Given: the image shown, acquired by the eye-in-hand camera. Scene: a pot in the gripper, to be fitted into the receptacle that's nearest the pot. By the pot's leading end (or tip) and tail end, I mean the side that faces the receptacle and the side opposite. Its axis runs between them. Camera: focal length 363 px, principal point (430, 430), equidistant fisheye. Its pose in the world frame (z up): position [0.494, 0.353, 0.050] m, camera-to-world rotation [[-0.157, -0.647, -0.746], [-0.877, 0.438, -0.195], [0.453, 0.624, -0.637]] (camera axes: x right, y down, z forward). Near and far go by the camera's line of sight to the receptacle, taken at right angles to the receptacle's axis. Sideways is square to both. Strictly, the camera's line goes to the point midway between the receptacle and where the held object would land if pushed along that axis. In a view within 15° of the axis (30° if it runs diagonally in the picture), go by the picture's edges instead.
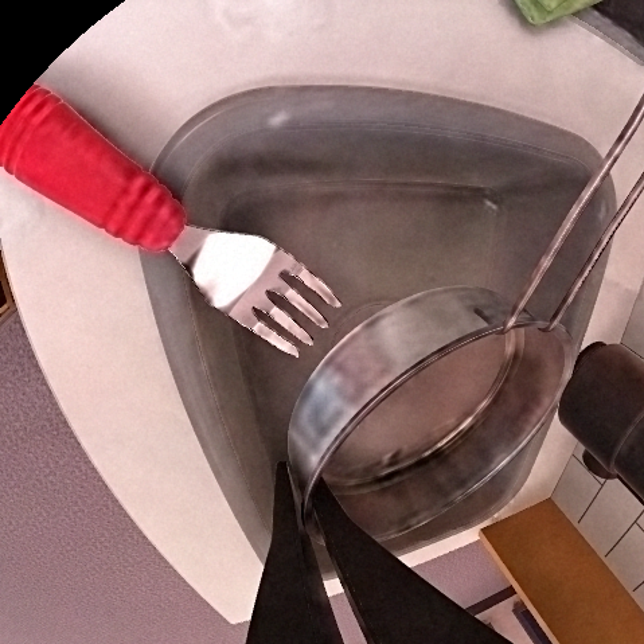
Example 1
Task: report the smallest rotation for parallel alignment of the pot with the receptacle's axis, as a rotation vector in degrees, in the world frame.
[-4, 13, 0]

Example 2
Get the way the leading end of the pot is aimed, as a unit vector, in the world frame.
[0.22, 0.08, -0.97]

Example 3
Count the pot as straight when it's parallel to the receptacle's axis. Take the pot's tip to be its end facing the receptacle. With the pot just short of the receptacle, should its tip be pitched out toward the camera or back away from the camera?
Back away from the camera

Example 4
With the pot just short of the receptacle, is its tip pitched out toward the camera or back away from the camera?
Out toward the camera

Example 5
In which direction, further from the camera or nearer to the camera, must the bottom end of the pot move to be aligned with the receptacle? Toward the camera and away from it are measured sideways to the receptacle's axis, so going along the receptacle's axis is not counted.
further

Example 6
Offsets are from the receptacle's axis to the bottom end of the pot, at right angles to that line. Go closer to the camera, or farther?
Farther.

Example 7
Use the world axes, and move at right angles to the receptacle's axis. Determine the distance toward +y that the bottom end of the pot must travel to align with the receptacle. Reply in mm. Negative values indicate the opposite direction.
-8.5

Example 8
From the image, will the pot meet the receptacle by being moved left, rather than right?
No

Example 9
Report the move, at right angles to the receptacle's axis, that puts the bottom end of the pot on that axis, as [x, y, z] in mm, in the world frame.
[-26.7, -8.5, 0.0]

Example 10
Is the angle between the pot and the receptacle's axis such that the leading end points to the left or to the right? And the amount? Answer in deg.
0.7° left

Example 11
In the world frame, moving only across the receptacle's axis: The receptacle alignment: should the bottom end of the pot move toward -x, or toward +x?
-x

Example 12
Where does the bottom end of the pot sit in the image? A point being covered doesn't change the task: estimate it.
(412, 400)

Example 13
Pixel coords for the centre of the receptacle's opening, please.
(426, 414)

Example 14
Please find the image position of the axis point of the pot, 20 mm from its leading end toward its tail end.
(445, 443)

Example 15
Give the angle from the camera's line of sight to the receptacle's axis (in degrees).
48.1

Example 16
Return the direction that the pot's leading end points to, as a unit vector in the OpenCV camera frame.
[-0.54, -0.72, 0.44]

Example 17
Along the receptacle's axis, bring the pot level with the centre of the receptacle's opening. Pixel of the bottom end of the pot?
(394, 376)

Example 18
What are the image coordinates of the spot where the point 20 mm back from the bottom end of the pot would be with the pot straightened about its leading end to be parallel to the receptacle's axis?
(440, 437)
